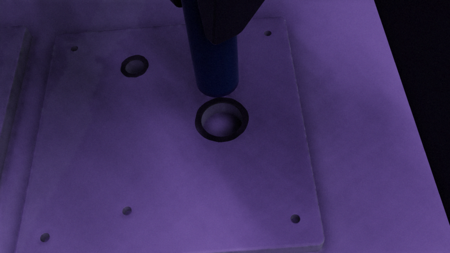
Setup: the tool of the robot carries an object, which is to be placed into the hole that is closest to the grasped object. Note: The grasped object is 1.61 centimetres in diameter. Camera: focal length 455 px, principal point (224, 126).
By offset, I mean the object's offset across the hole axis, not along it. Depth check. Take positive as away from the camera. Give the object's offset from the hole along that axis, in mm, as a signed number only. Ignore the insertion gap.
+2.6
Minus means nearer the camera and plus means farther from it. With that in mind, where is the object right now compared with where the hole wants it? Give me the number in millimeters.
+2.6 mm
